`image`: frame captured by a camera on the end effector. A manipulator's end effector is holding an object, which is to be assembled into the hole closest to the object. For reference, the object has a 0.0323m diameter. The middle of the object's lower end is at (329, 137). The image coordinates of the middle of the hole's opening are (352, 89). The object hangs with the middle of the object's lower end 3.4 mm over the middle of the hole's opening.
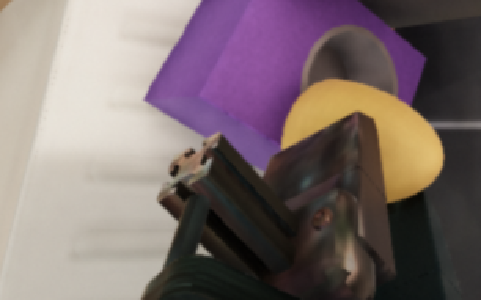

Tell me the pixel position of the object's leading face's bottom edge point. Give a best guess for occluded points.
(325, 198)
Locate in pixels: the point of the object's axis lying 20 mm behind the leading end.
(374, 147)
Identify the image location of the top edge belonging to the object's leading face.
(333, 78)
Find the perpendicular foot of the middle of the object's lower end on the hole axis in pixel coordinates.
(360, 88)
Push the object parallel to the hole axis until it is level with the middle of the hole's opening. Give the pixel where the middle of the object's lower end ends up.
(321, 137)
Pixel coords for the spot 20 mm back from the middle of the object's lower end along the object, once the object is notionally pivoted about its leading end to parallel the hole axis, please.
(377, 138)
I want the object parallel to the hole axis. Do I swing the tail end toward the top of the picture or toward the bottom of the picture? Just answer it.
Up
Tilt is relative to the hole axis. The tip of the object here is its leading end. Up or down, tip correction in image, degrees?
Down 5.9°
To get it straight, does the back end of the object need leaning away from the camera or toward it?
Away from the camera
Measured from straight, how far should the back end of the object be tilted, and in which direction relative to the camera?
2.2°, away from the camera
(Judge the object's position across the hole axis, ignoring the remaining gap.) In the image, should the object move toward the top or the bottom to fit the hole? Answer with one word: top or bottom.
top
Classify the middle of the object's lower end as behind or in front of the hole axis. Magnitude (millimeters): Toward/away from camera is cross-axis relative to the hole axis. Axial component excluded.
11.8 mm in front
